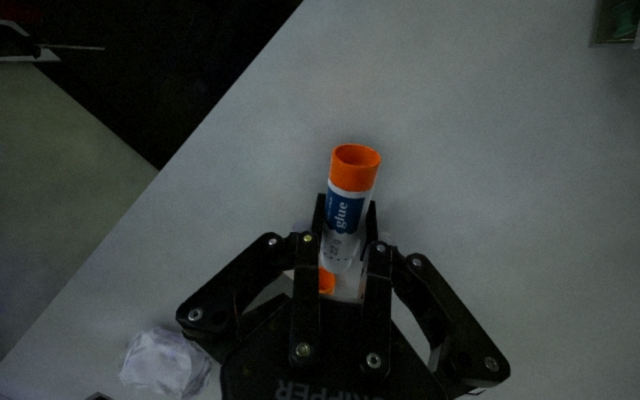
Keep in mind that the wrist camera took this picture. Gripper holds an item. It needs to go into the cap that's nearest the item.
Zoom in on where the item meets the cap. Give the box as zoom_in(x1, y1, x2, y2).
zoom_in(240, 140, 420, 320)
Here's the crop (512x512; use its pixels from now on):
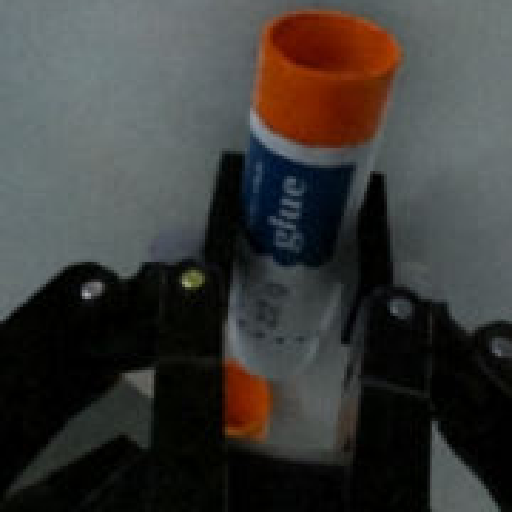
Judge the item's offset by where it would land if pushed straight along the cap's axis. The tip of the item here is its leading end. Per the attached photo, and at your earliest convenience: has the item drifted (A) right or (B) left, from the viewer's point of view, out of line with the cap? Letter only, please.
A
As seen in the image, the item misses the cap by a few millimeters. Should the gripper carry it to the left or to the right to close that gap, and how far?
To the left, 10.1 mm
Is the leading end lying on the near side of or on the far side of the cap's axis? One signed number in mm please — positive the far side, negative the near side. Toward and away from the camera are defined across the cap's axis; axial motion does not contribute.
-3.5
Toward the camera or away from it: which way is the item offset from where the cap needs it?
Toward
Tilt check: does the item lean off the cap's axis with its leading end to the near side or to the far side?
Far side
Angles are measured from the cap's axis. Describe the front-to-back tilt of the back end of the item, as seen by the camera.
Leaning toward the camera
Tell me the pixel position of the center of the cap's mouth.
[227, 394]
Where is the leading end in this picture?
[270, 348]
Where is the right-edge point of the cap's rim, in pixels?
[268, 402]
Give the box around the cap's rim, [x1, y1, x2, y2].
[186, 363, 268, 427]
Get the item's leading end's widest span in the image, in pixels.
77 px
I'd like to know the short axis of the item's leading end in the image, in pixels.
62 px
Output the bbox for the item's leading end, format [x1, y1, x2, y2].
[232, 317, 308, 380]
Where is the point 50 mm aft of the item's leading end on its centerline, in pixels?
[297, 214]
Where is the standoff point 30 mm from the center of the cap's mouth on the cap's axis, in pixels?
[238, 319]
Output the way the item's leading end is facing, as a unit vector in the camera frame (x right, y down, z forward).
[-0.09, 0.78, 0.62]
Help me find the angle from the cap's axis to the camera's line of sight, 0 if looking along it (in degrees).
42°
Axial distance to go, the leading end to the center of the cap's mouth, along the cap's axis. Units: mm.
24.9 mm
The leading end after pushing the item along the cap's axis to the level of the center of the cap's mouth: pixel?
[259, 409]
